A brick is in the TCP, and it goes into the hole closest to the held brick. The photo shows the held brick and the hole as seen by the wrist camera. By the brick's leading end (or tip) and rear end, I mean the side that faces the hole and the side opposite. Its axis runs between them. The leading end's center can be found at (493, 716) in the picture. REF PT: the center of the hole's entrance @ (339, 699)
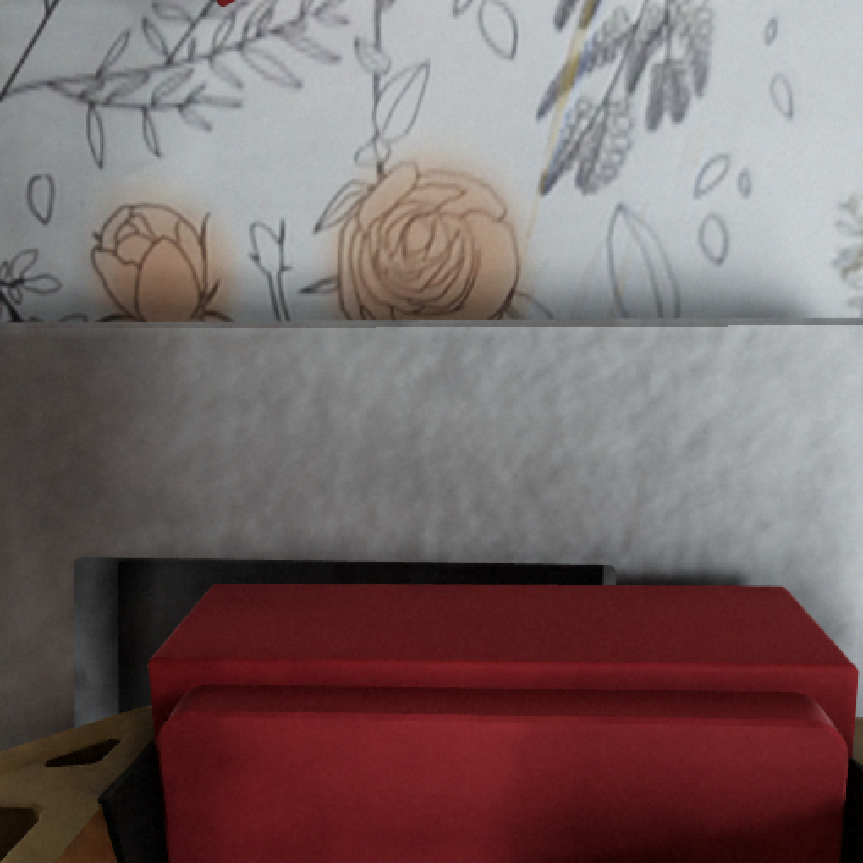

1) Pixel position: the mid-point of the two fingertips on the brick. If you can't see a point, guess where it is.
(494, 753)

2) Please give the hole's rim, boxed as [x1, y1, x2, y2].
[74, 556, 616, 846]

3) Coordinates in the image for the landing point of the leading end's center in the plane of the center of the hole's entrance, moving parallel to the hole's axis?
(493, 707)

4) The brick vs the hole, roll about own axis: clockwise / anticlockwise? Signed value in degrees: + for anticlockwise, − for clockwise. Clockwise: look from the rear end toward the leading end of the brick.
+1

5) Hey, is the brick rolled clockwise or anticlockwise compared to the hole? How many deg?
anticlockwise, 1 degree

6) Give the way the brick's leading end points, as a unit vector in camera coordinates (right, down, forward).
[0.07, -0.19, 0.98]

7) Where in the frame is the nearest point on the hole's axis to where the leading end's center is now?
(334, 707)

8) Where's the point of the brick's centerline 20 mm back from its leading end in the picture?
(494, 827)

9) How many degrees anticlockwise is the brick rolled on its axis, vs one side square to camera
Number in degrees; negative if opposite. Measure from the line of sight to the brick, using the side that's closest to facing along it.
0

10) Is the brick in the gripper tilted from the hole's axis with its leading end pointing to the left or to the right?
left

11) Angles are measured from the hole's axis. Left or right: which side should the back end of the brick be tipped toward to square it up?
Left

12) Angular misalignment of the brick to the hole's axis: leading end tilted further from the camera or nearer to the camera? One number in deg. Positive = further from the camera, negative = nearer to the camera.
-9

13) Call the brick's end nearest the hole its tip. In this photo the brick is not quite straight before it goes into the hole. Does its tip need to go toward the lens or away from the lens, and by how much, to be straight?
Away from the lens, 9°

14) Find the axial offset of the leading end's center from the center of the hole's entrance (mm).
3.0 mm
